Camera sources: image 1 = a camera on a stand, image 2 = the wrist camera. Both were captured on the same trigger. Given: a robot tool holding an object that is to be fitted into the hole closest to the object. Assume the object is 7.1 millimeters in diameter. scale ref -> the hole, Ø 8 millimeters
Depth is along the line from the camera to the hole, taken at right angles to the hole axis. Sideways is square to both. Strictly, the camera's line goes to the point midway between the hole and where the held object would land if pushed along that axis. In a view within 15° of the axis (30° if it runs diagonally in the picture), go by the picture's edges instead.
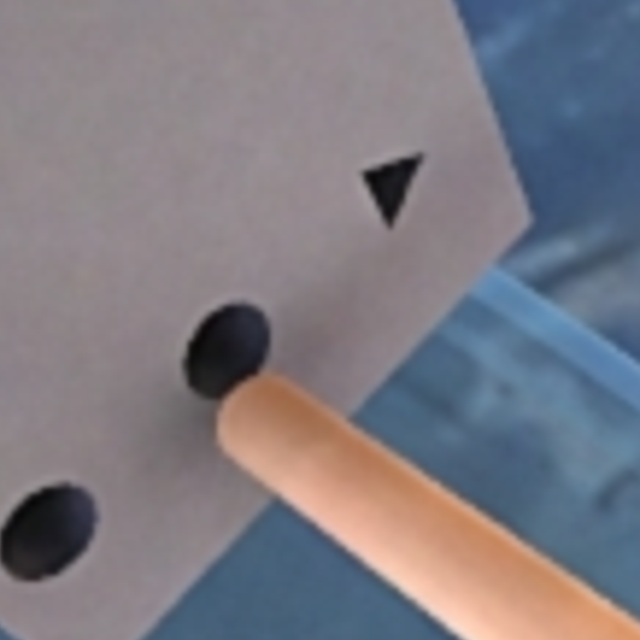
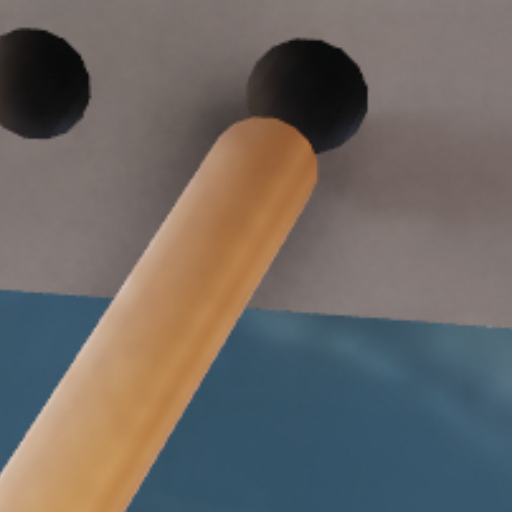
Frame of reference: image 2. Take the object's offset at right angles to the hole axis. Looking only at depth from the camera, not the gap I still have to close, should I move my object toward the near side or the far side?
Toward the near side.
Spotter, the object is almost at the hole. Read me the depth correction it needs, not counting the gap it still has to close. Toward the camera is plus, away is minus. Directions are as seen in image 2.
+4.2 mm
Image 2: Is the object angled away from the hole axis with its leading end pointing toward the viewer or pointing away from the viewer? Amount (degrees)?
1 deg toward
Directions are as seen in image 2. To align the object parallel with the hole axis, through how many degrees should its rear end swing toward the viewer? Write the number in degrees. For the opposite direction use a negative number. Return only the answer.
1
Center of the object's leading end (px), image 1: (251, 413)
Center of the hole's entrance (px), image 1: (228, 351)
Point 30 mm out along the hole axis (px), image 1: (524, 549)
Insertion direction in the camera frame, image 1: [-0.64, -0.41, 0.65]
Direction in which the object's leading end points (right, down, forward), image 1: [-0.64, -0.42, 0.64]
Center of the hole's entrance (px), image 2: (306, 96)
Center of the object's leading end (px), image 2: (266, 164)
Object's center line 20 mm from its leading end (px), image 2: (181, 301)
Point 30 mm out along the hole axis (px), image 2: (185, 301)
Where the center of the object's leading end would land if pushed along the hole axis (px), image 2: (276, 147)
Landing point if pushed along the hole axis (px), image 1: (230, 398)
